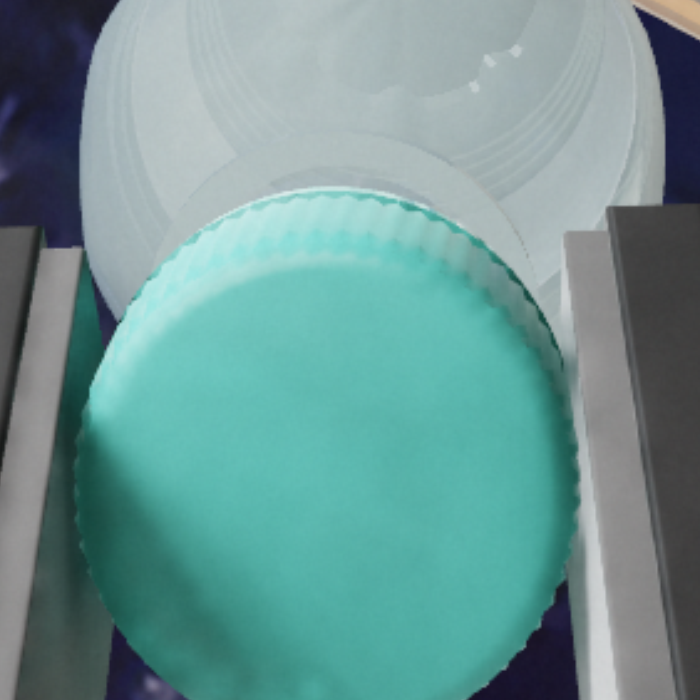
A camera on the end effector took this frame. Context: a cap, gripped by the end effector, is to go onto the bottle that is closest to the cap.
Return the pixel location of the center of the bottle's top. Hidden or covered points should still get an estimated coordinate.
(341, 330)
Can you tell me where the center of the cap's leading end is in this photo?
(334, 420)
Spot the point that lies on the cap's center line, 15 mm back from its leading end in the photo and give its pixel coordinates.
(326, 485)
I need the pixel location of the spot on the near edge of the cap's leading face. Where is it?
(373, 188)
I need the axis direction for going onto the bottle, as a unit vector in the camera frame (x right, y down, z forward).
[0.05, -0.09, 0.99]
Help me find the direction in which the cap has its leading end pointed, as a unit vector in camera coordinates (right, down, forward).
[0.02, 0.02, 1.00]
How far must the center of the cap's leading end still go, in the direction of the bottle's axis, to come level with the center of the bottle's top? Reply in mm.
17.2 mm
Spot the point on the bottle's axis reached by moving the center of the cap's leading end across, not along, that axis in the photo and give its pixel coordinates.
(326, 412)
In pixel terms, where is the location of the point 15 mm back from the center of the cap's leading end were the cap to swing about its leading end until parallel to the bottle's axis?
(320, 510)
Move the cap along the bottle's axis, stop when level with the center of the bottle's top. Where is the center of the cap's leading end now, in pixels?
(348, 338)
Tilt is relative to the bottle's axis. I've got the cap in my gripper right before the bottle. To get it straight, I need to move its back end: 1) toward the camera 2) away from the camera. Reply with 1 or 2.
2
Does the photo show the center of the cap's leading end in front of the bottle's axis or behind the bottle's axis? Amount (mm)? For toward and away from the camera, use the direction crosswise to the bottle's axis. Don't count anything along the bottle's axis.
behind, 0.5 mm
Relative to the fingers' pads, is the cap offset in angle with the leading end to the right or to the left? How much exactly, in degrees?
0°
